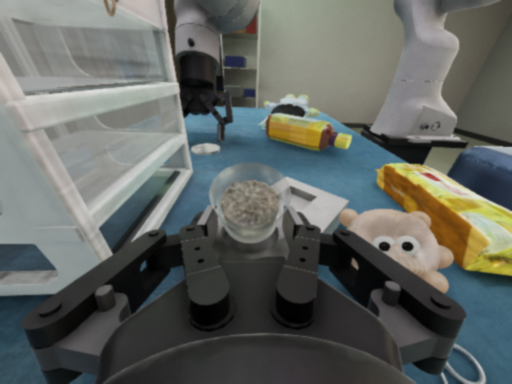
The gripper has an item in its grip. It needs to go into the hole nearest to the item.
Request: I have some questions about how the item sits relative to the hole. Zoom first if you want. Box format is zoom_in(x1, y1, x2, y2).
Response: zoom_in(200, 150, 320, 270)
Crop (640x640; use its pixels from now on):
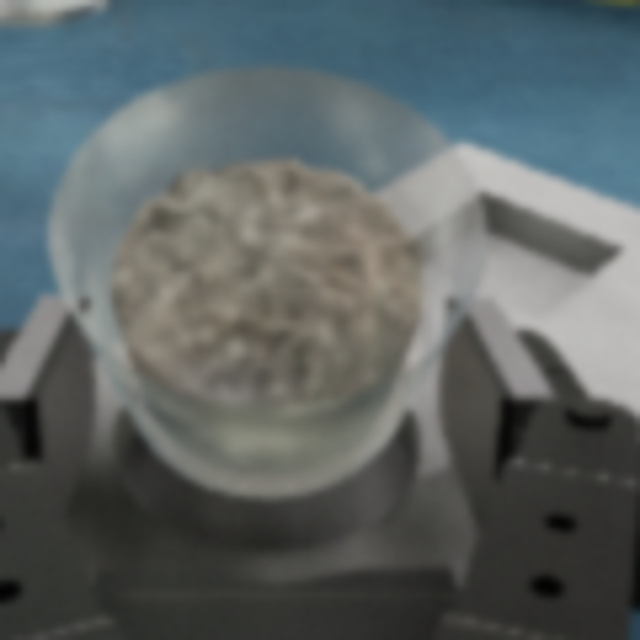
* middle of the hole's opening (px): (267, 430)
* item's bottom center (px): (267, 367)
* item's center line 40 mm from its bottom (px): (270, 215)
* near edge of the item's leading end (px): (264, 502)
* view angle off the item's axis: 31°
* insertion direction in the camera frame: [-0.03, 0.85, 0.52]
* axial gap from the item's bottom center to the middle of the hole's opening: 8.3 mm
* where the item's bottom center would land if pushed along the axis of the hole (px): (266, 405)
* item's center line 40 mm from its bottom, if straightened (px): (272, 155)

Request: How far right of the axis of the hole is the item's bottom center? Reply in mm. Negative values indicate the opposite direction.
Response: -0.2

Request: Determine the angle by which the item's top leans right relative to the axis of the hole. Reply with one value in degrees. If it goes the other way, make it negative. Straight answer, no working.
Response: 0

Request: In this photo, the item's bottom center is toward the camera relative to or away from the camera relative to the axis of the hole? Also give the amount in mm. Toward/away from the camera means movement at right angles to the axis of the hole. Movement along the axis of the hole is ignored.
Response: away, 6.2 mm

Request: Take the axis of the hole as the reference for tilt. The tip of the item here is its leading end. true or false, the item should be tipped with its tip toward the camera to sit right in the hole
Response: true

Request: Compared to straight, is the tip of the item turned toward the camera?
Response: No
